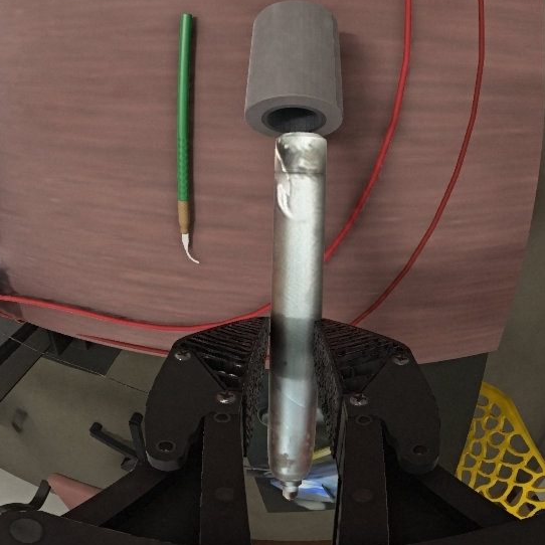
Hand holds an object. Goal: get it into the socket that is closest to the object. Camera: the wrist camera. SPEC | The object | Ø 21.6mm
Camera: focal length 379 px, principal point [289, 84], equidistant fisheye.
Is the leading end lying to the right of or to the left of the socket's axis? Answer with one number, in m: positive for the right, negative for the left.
0.0033
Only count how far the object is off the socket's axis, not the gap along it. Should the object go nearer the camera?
Yes
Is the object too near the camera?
No
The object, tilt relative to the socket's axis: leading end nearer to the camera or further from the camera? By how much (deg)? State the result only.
17° nearer
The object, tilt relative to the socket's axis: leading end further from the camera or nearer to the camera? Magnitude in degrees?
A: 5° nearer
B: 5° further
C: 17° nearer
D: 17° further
C
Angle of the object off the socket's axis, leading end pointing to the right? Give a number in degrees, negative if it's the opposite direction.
0
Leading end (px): [301, 134]
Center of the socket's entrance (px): [293, 120]
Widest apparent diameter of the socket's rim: 55 px
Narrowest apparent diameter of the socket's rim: 24 px
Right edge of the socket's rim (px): [321, 120]
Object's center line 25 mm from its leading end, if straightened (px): [300, 191]
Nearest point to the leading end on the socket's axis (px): [293, 129]
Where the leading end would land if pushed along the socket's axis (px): [301, 125]
